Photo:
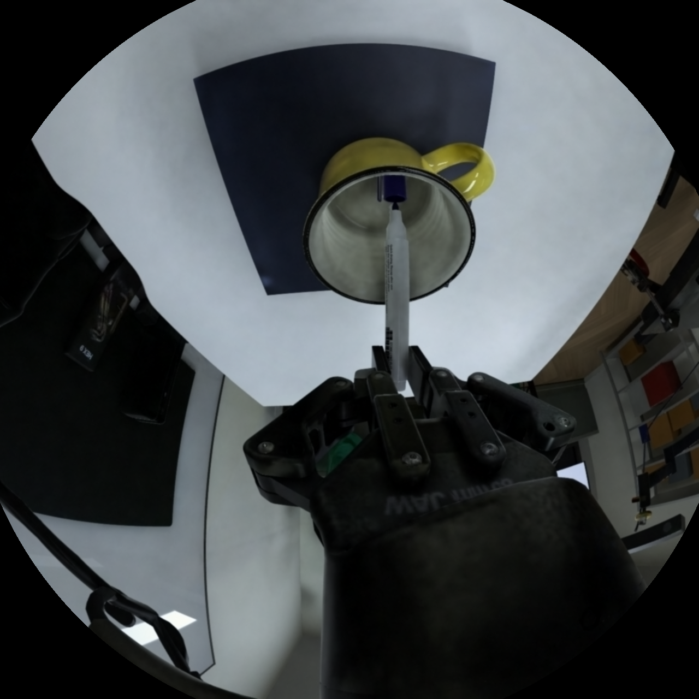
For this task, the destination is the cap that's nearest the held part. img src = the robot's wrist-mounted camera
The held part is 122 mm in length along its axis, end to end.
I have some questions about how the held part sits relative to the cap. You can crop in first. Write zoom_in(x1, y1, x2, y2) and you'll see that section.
zoom_in(330, 160, 430, 260)
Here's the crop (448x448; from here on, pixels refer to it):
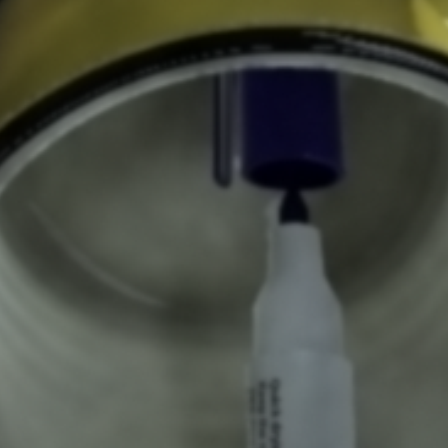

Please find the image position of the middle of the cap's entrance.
(293, 175)

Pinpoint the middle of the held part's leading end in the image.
(292, 188)

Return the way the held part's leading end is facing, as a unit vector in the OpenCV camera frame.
[0.01, -1.00, -0.10]

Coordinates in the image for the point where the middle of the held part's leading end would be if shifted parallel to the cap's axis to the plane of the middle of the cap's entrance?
(291, 170)

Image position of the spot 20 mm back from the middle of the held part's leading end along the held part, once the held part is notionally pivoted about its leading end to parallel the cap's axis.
(295, 315)

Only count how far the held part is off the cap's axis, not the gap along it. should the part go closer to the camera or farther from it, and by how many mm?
farther from the camera, 2 mm

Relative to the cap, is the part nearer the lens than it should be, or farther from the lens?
Nearer

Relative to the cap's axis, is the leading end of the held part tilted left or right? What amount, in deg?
1° left

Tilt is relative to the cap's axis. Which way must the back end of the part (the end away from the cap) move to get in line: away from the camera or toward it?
Away from the camera

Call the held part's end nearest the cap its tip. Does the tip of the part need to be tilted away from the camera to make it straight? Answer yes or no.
no

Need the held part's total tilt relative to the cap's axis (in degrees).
5
